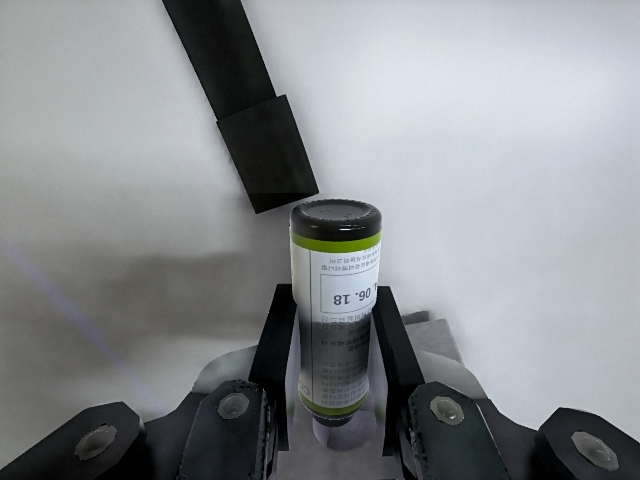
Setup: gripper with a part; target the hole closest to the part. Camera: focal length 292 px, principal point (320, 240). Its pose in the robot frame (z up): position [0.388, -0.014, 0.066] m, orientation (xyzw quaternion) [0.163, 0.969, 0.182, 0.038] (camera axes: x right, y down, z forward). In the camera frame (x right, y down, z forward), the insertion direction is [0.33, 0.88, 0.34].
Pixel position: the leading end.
(332, 404)
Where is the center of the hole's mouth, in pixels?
(345, 413)
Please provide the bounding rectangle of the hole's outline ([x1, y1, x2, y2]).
[312, 383, 381, 451]
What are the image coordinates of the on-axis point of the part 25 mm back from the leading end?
(333, 347)
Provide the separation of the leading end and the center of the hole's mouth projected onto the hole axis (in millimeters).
5
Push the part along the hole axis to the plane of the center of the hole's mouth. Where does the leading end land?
(337, 415)
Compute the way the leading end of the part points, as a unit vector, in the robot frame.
[0.33, 0.95, -0.01]
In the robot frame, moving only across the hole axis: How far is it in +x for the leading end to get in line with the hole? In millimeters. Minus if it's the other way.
-3
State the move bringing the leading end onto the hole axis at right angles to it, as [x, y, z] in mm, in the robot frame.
[-3.2, 0.0, 0.2]
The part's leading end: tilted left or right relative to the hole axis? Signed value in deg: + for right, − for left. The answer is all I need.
-18
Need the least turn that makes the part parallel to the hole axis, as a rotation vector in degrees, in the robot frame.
[1, 0, 19]
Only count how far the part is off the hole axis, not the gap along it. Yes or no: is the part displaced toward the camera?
No
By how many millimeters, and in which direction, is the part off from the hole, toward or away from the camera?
1 mm away from the camera
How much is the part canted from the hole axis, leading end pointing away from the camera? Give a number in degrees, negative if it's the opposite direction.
7
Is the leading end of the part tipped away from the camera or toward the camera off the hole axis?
Away
